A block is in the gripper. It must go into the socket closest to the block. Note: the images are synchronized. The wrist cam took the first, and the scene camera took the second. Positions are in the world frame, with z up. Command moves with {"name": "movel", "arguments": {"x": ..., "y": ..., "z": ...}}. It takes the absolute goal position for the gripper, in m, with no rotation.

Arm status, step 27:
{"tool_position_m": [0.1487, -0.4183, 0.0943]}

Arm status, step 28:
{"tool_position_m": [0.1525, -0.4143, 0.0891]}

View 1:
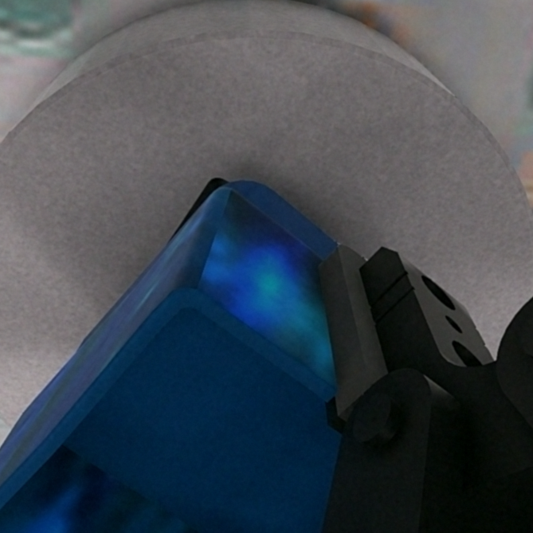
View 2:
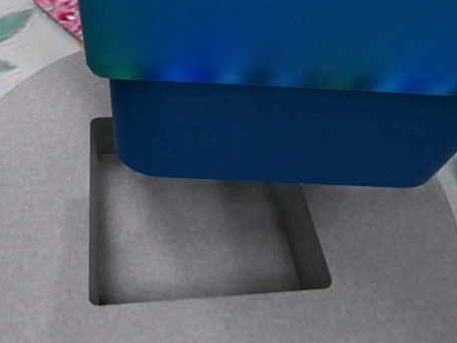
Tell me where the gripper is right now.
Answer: [0.1525, -0.4143, 0.0891]
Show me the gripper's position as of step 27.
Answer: [0.1487, -0.4183, 0.0943]
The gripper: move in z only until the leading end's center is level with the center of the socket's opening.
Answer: {"name": "movel", "arguments": {"x": 0.1525, "y": -0.4143, "z": 0.0616}}
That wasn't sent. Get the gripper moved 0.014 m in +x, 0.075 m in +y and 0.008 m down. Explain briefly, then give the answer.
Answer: Now at [0.1525, -0.4143, 0.0891]
Move by [0.0140, 0.0750, -0.0080]
x: 0.1525 + 0.0140 = 0.1665
y: -0.4143 + 0.0750 = -0.3393
z: 0.0891 - 0.0080 = 0.0811
Answer: {"name": "movel", "arguments": {"x": 0.1665, "y": -0.3393, "z": 0.0811}}
